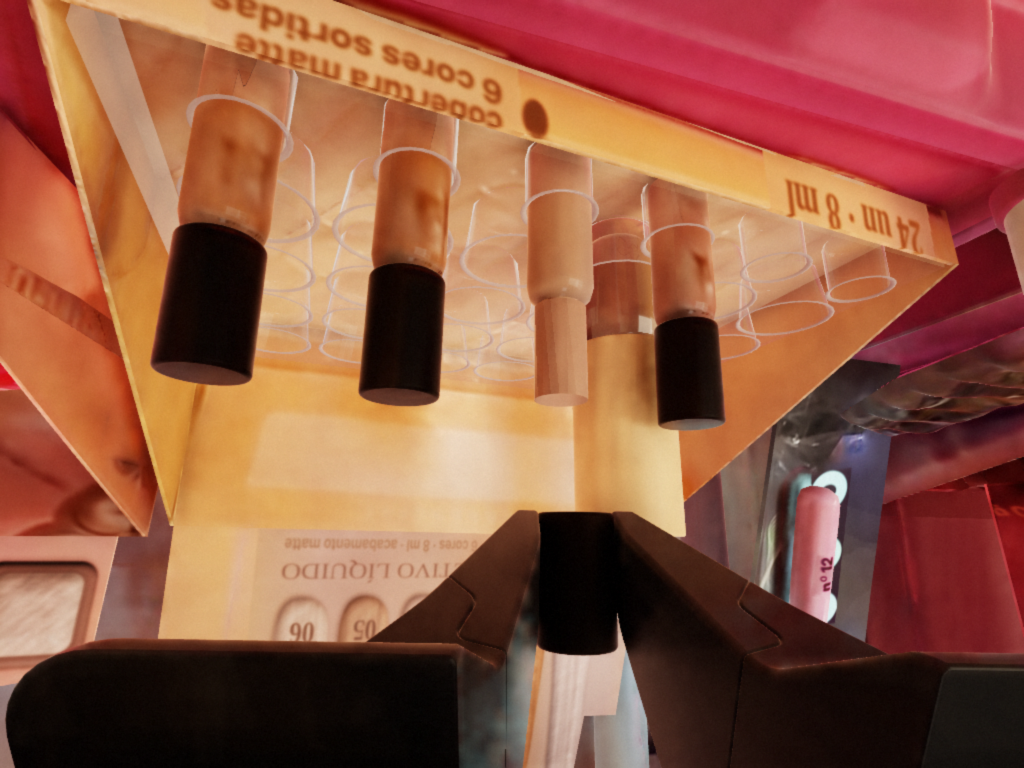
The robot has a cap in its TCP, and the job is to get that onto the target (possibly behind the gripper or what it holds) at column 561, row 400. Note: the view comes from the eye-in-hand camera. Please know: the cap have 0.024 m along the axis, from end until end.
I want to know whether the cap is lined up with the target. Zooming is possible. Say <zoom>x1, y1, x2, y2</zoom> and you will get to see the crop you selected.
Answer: <zoom>420, 340, 780, 700</zoom>
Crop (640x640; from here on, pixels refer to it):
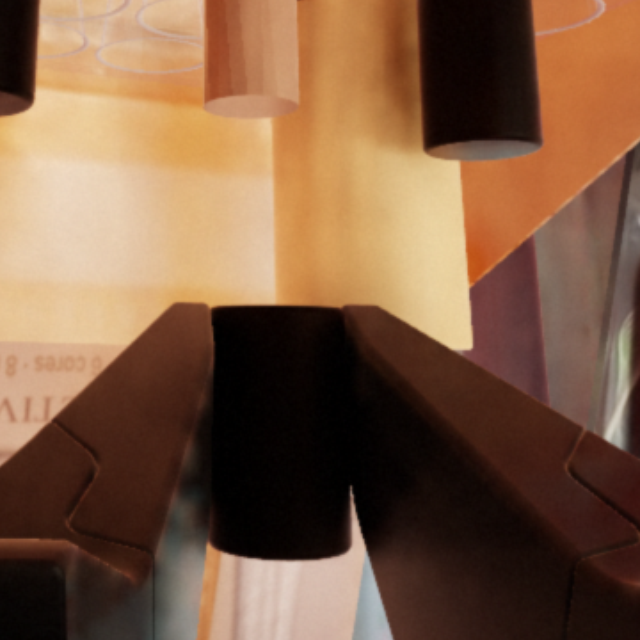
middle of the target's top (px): (250, 107)
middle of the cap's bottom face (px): (276, 307)
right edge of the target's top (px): (299, 106)
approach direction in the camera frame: [0.01, -0.96, 0.28]
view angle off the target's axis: 75.7°
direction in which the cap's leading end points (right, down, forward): [0.01, -0.96, 0.27]
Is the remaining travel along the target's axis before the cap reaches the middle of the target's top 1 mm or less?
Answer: no
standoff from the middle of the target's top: 22.4 mm
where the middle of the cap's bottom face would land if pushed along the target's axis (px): (272, 107)
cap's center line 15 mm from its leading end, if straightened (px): (278, 455)
